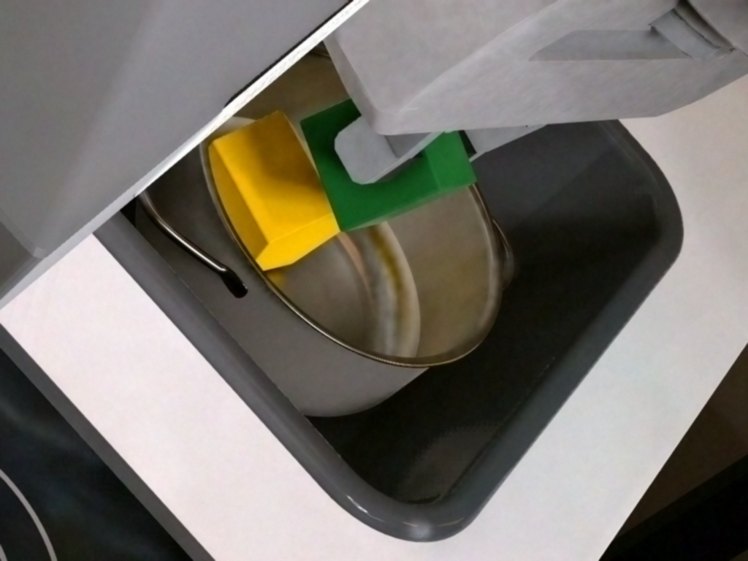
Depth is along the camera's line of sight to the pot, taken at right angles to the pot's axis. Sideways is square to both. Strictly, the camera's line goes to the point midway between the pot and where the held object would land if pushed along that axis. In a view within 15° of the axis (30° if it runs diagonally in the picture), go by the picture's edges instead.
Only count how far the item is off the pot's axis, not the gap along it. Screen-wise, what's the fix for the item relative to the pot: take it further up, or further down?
Take it further down on the screen.

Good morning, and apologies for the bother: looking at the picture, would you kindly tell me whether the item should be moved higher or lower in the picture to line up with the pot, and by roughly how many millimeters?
Lower, by 9.8 mm

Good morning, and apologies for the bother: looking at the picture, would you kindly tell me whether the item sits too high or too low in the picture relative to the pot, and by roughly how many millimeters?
Too high, by 9.8 mm

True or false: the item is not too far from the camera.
True

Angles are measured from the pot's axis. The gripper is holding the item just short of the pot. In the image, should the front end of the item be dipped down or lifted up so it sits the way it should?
down

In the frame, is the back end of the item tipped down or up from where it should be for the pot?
down

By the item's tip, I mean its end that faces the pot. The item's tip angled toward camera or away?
toward
